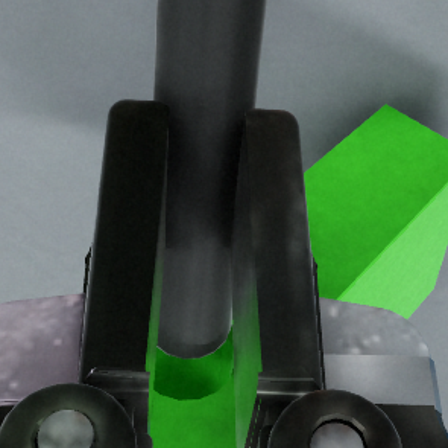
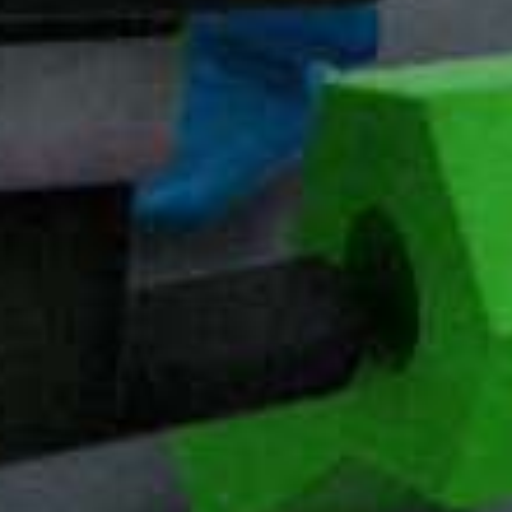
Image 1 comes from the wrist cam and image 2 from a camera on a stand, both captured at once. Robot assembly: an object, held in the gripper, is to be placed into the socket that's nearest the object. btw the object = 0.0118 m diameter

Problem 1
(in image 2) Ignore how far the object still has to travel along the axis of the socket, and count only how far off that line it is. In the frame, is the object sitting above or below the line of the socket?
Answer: Below
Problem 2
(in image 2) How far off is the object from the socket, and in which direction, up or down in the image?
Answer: 1.8 mm down
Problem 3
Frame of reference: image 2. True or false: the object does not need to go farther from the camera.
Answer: True
